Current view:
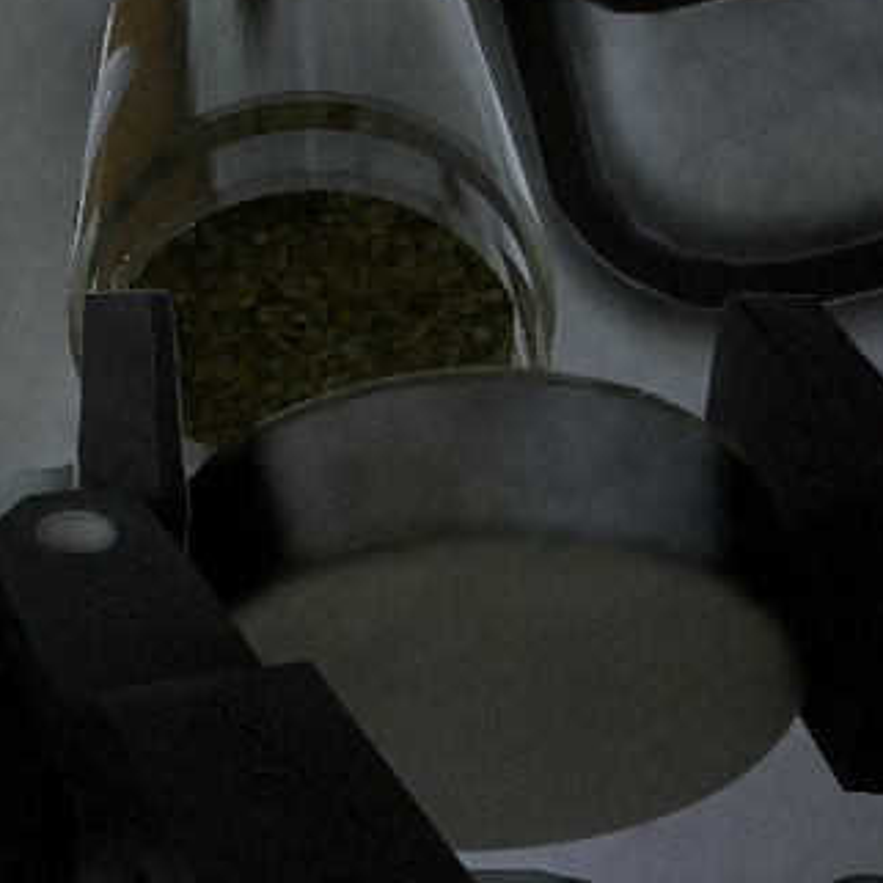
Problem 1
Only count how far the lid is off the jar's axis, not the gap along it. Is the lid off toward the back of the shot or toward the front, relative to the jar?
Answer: Toward the back

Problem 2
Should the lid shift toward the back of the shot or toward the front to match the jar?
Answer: Toward the front

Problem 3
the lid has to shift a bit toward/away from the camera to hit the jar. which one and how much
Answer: toward, 2.7 mm

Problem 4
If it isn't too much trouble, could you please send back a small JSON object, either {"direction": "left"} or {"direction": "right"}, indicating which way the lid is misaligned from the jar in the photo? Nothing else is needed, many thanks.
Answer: {"direction": "right"}

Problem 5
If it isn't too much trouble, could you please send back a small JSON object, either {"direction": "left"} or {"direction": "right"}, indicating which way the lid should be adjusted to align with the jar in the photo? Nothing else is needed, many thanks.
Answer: {"direction": "left"}

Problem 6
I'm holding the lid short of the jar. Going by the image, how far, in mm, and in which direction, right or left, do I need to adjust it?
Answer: 10.0 mm, left

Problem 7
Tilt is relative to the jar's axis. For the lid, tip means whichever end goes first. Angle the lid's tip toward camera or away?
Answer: away

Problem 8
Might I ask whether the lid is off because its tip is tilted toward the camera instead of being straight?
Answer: Yes

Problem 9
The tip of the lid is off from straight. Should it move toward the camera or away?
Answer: away
